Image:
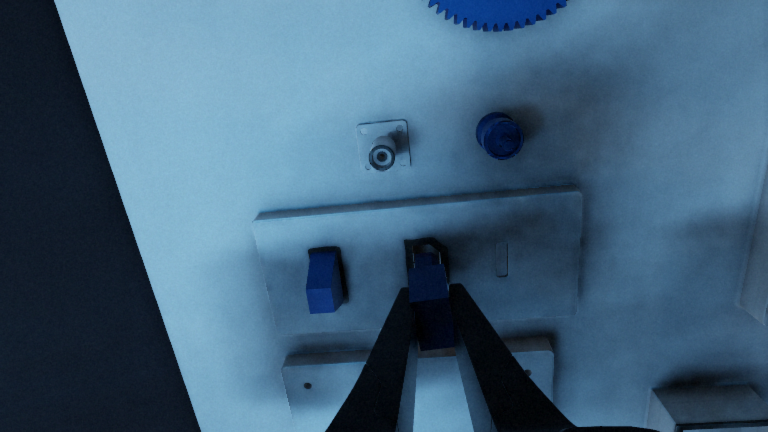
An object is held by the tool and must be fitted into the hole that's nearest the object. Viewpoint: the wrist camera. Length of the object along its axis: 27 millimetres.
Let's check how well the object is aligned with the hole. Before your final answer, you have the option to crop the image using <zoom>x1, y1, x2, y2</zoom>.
<zoom>370, 220, 500, 350</zoom>
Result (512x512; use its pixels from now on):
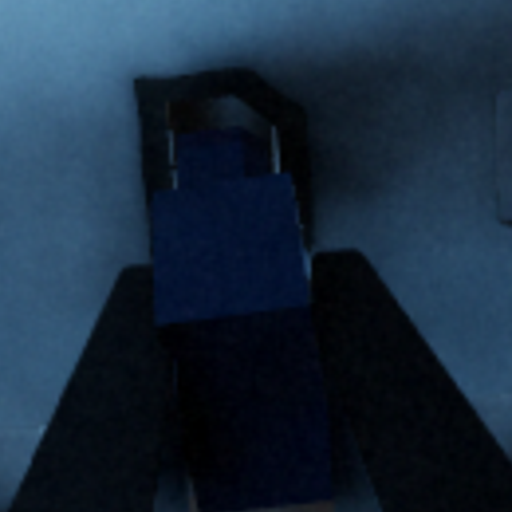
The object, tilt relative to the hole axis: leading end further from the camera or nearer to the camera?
Nearer
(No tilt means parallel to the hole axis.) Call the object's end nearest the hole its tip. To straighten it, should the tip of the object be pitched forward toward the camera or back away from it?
The tip should be pitched back away from the camera.
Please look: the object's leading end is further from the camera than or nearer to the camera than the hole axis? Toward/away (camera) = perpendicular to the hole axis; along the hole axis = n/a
Nearer
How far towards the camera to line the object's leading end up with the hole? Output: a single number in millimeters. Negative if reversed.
-1
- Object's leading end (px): [232, 201]
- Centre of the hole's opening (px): [227, 186]
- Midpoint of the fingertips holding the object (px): [227, 299]
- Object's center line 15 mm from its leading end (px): [243, 313]
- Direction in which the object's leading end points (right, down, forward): [0.03, -0.52, 0.85]
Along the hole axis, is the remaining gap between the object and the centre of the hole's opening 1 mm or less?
No
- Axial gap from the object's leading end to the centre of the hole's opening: 5 mm
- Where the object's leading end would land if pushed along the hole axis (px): [230, 177]
